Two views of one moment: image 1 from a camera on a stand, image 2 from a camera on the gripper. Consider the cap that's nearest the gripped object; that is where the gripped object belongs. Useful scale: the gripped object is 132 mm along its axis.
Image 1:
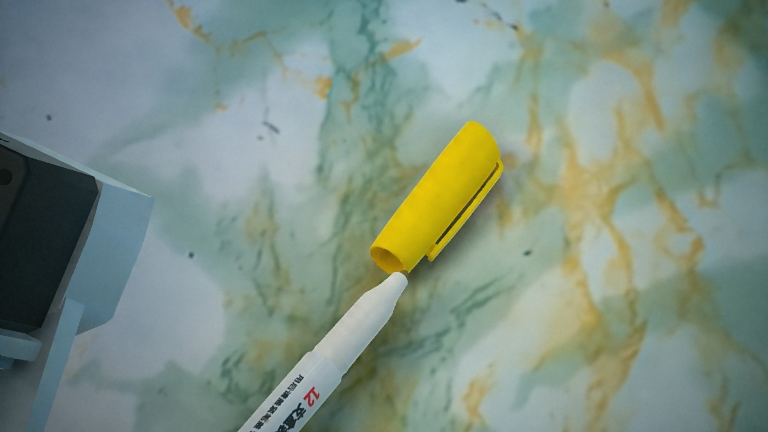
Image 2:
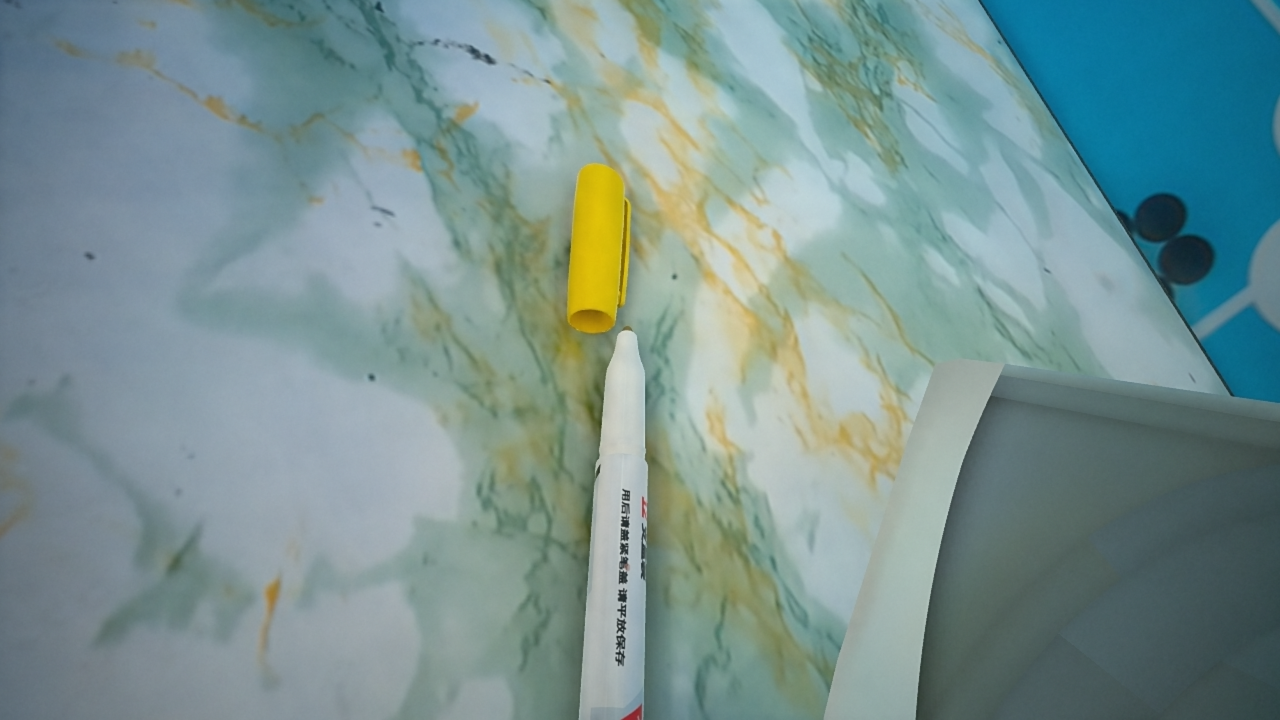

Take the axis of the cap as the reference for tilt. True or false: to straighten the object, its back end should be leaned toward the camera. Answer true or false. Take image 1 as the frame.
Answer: false

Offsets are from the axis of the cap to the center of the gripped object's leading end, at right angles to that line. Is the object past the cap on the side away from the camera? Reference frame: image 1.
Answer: No

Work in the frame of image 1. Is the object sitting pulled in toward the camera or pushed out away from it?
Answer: Pulled in toward the camera, 6.9 mm.

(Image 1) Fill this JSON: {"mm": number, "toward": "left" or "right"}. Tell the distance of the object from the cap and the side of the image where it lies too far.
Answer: {"mm": 4.7, "toward": "right"}

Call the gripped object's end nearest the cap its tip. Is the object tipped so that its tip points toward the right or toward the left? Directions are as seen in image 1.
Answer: Its tip points toward the right.

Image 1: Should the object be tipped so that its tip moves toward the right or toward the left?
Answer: Its tip should move toward the left.

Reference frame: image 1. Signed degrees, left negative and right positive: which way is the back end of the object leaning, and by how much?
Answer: -2°
